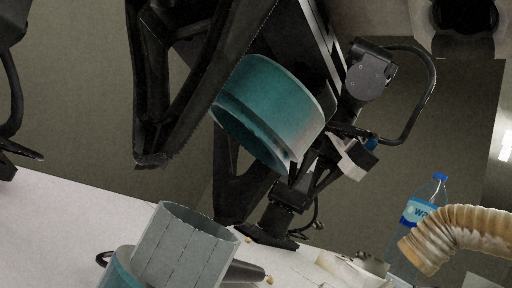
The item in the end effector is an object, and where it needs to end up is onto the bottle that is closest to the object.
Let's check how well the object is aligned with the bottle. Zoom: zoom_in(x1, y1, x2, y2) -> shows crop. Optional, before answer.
zoom_in(140, 0, 410, 270)
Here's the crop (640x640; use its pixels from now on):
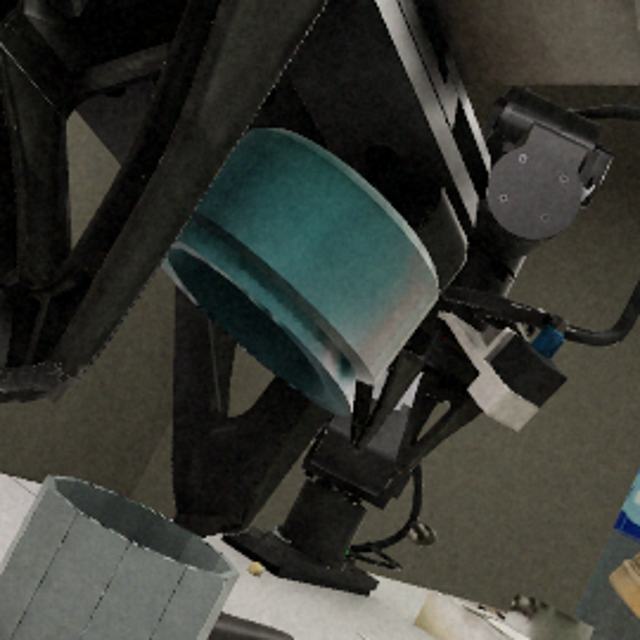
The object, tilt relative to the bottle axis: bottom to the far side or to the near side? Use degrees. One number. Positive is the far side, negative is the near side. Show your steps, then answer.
If it were straight, the object would be seen about 95° from end-on
It's seen about 101° from end-on
Its upper end leans 101 - 95 = 6° to the far side, so its bottom points to the near side
Answer: -6
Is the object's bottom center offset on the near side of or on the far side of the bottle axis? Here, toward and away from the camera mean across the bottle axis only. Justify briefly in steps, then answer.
Bottom at (243, 324), bottle at (143, 524)
Gap along the axis ≈ 32.9 mm
Pushed straight on, it lands at (143, 516)
Its miss has a component of 6.8 px to the far side
Scale that way ≈ 1.19 px/mm
Offset = 6.8 / 1.19 = 5.7 mm
Answer: Far side
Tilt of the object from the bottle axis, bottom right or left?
Left
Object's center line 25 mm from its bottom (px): (348, 212)
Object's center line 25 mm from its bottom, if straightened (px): (316, 183)
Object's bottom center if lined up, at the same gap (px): (248, 322)
